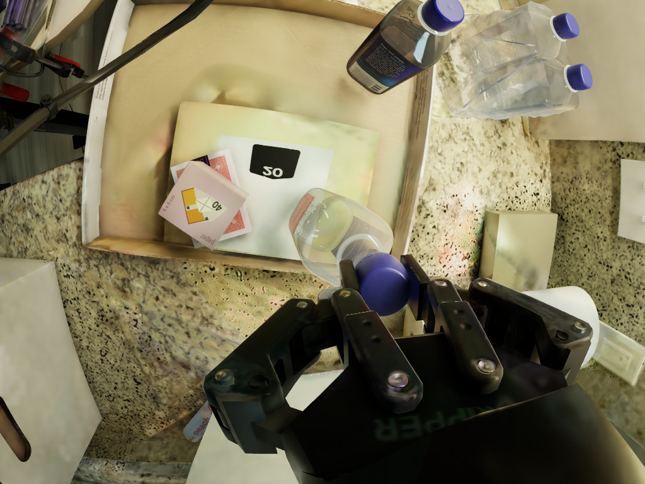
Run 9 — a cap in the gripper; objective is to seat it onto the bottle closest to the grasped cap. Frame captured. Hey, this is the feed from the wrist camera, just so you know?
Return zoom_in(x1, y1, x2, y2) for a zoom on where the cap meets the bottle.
zoom_in(330, 230, 430, 330)
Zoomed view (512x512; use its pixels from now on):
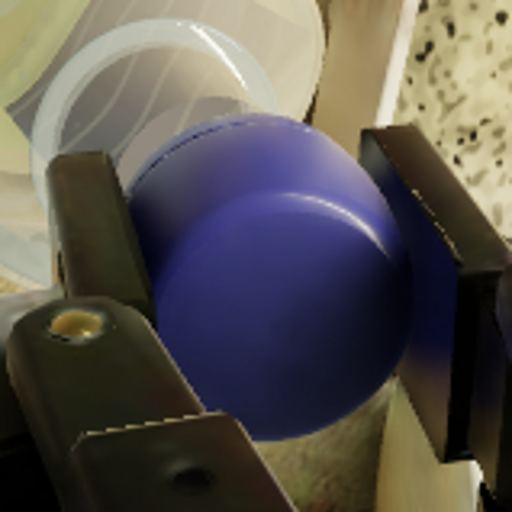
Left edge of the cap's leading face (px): (109, 232)

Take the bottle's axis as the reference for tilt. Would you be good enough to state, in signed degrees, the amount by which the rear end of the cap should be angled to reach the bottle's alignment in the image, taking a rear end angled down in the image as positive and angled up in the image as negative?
-5°

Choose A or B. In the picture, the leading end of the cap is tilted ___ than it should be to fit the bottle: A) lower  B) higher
B

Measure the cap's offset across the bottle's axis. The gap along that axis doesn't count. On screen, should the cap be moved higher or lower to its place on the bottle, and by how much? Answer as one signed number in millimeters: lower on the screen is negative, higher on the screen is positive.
+1 mm
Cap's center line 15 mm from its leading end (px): (267, 296)
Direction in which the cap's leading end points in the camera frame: [-0.01, -0.33, 0.95]
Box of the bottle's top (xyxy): [112, 97, 296, 285]
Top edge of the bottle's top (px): (210, 96)
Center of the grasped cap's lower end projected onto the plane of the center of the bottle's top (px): (211, 204)

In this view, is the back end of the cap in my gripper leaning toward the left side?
Yes

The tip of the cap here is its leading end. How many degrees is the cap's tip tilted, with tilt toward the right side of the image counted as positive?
10°
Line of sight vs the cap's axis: 28°
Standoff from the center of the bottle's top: 10 mm
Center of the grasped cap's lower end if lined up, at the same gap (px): (235, 221)
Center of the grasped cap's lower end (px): (241, 232)
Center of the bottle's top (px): (206, 193)
